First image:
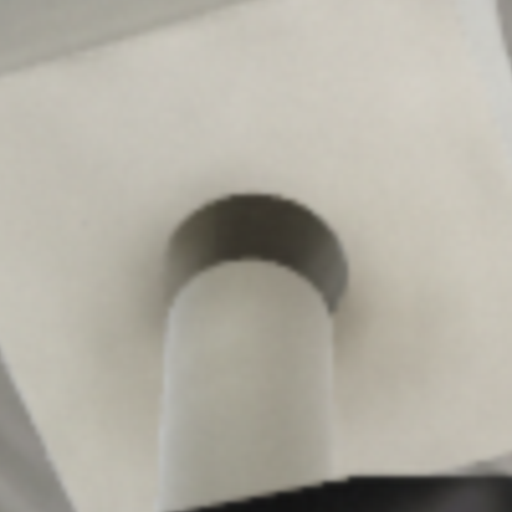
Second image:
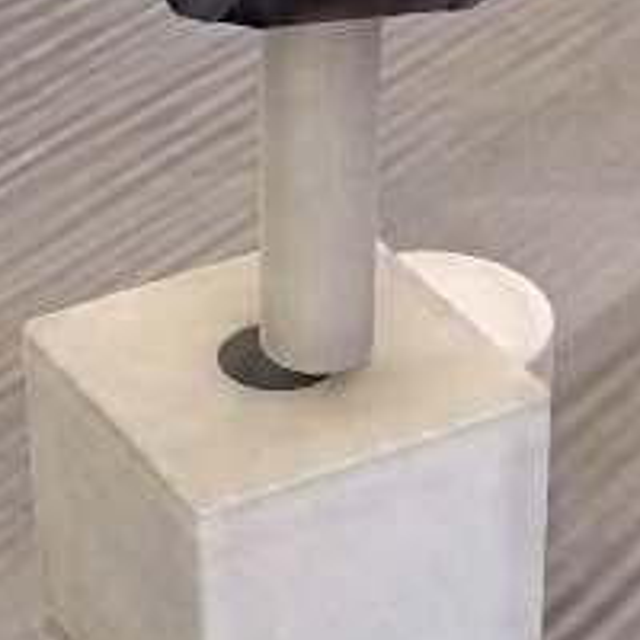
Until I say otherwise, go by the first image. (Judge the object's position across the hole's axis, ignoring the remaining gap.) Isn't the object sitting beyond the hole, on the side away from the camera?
Yes

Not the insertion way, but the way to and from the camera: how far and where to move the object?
2.9 mm closer to the camera

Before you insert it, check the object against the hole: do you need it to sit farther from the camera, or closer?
Closer
